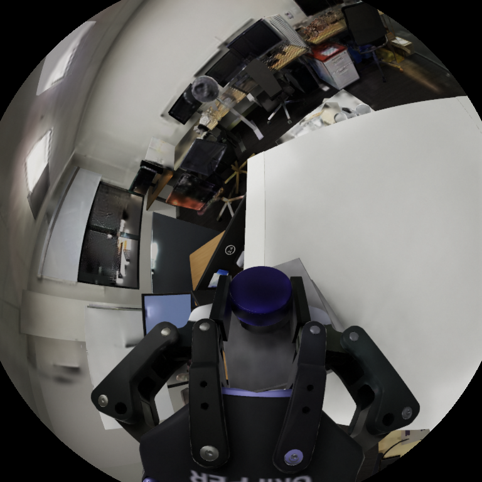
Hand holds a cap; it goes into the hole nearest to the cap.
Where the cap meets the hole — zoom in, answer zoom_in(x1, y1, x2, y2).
zoom_in(220, 240, 320, 340)
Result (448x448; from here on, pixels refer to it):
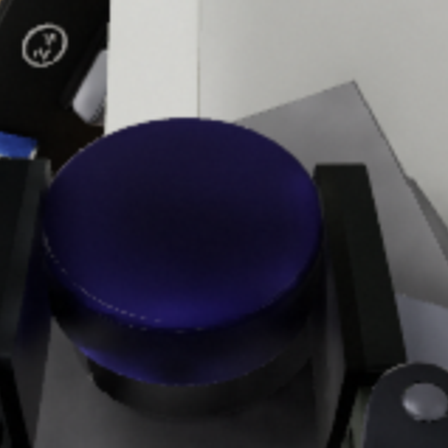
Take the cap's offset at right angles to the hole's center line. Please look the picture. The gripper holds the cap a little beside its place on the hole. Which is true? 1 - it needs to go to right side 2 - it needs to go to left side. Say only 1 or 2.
1
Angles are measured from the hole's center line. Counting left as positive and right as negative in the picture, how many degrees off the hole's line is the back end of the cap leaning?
-12.9°
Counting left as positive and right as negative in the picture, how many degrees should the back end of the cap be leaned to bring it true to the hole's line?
12.9°
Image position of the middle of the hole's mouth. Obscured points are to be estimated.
(196, 299)
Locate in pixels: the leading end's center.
(181, 274)
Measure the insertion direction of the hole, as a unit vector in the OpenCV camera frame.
[0.28, 0.74, 0.62]
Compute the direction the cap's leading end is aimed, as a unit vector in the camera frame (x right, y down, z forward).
[0.06, 0.81, 0.59]
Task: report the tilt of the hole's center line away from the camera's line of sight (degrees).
30.3°
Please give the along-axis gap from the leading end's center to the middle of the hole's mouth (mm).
8.9 mm
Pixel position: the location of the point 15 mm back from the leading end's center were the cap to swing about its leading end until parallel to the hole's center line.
(160, 221)
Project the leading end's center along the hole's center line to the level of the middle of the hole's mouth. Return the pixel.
(191, 300)
